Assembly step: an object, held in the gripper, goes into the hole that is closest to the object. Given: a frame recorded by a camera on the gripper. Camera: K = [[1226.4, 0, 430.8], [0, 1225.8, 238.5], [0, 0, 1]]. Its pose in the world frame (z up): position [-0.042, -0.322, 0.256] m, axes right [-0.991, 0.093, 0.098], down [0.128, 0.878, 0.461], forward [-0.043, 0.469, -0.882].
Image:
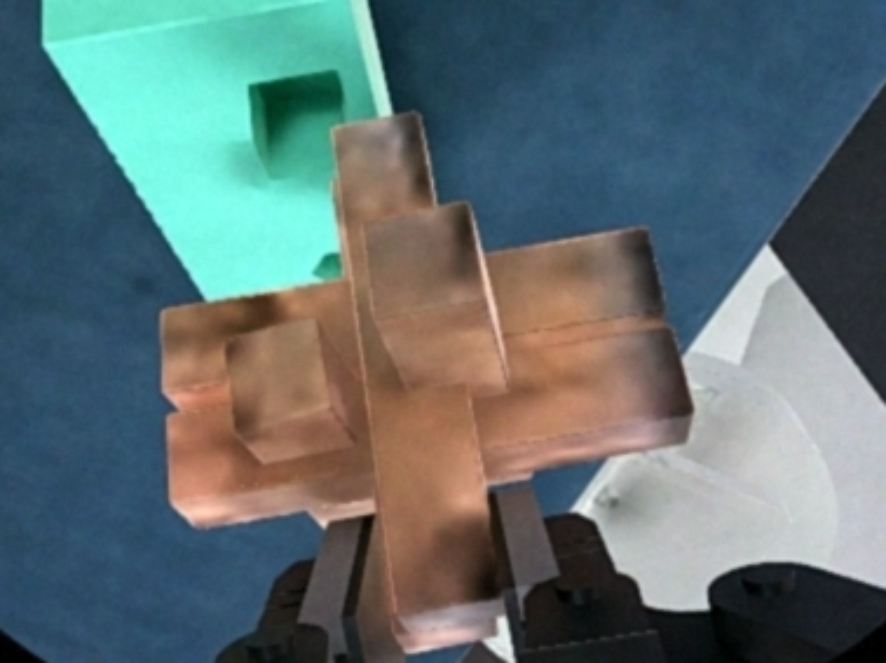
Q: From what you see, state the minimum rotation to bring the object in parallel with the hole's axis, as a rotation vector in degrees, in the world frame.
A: [-1, 0, 0]

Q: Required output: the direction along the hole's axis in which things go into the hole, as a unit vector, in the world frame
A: [0.00, -0.56, -0.83]

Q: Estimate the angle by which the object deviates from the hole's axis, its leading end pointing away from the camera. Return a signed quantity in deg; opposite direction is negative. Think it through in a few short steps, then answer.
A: Leading end at [378, 166]
50 mm back along its center line: [422, 463]
If it were straight, that would be at [418, 465]
The difference has a component of 1.6 px closer to the camera
At about 2.21 px/mm, that's 1.6 / 2.21 = 0.7 mm
Its tail end leans asin(0.7 / 50) = 1° that way, so its leading end points farther from the camera
Answer: 1

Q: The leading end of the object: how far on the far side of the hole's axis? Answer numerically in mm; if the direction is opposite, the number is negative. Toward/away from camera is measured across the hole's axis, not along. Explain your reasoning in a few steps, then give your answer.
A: Leading end at [378, 166], hole at [301, 128]
Gap along the axis ≈ 9.8 mm
Pushed straight in, it lands at [371, 115]
Its miss has a component of 5.2 px closer to the camera
Scale that way ≈ 3.41 px/mm
Offset = 5.2 / 3.41 = 1.5 mm
Answer: -1.5
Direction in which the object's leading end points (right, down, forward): [-0.14, -0.87, 0.48]
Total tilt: 1°
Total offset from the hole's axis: 11.8 mm
